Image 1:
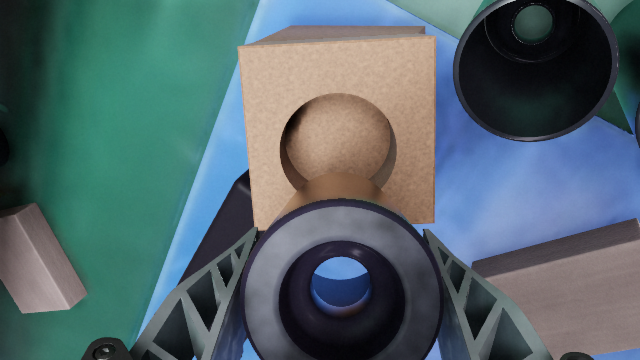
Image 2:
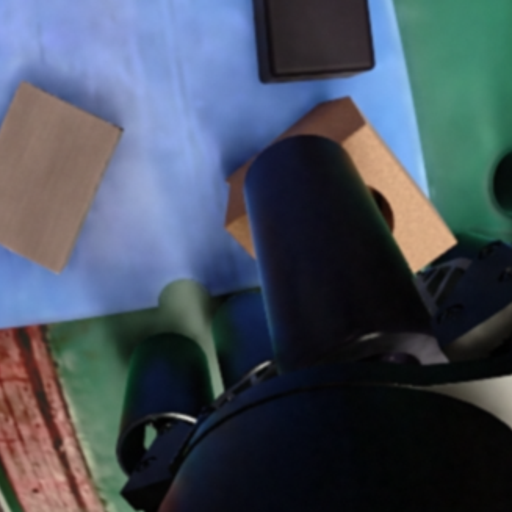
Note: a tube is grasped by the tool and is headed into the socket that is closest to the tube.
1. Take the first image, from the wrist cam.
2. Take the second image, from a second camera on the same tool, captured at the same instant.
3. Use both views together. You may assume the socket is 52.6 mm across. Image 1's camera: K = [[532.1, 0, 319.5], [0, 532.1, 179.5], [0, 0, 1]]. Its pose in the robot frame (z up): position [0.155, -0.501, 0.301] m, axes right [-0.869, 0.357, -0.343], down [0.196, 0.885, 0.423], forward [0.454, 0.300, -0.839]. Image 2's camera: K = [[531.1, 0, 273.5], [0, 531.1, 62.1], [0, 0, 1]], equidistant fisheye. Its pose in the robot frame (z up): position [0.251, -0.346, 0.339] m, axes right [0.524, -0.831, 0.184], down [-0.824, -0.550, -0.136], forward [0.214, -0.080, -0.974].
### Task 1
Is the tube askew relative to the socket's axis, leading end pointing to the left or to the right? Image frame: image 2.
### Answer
left
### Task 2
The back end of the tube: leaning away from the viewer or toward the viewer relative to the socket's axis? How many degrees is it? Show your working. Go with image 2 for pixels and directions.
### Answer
Leading end at [300, 183]
50 mm back along its center line: [325, 255]
If it were straight, that would be at [309, 238]
The difference has a component of 21.5 px away from the viewer
At about 2.24 px/mm, that's 21.5 / 2.24 = 9.6 mm
Its back end leans asin(9.6 / 50) = 11° that way, so its leading end points toward the viewer
Answer: away, 11°
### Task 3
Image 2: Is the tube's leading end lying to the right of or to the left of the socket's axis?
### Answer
left
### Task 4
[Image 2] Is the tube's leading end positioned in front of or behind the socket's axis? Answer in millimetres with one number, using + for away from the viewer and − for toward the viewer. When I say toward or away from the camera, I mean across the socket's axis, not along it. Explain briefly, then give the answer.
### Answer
Image 2: leading end at [300, 183], socket at [341, 229]
Image 1: leading end at [339, 228], socket at [338, 151]
Let g be the gap along the axis, d the offset away from image 2's camera, and s the offset to the right in image 2
s ≈ -14.1 mm
In image 2 it looks -25.3 mm out along the axis: 0.51 g + 0.86 d + 0.05 s = -25.3
In image 1 it looks 35.1 mm out along the axis: 0.23 g - 0.88 d - 0.41 s = 35.1
Solving: g = 5.5 mm, d = -31.9 mm
Answer: -31.9
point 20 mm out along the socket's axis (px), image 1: [338, 163]
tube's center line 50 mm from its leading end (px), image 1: [340, 251]
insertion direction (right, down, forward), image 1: [0.02, -0.28, 0.96]
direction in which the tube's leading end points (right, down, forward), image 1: [0.03, -0.08, 1.00]
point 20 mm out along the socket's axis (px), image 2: [347, 250]
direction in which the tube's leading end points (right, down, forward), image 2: [-0.15, -0.35, 0.92]
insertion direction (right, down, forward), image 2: [-0.02, -0.19, 0.98]
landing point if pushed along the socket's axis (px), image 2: [299, 178]
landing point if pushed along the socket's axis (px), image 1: [339, 224]
